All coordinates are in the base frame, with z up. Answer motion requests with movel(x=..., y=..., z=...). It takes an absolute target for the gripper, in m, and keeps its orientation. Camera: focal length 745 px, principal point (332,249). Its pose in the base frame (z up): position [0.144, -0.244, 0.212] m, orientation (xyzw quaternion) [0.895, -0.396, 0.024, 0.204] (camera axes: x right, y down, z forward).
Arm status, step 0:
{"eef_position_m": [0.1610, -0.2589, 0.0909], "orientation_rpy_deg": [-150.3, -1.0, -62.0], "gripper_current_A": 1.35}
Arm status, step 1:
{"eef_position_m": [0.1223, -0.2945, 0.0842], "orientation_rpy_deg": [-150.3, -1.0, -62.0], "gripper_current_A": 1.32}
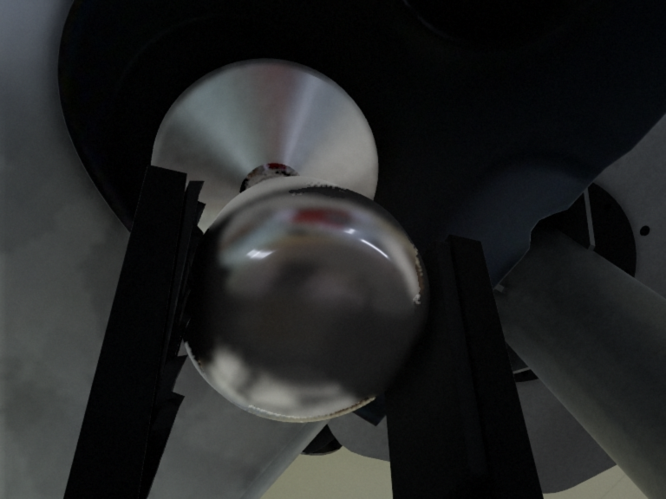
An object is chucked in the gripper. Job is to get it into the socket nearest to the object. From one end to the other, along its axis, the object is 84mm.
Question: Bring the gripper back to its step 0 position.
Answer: movel(x=0.1610, y=-0.2589, z=0.0909)
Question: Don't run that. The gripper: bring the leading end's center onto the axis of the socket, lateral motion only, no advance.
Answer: movel(x=0.1209, y=-0.2855, z=0.0842)
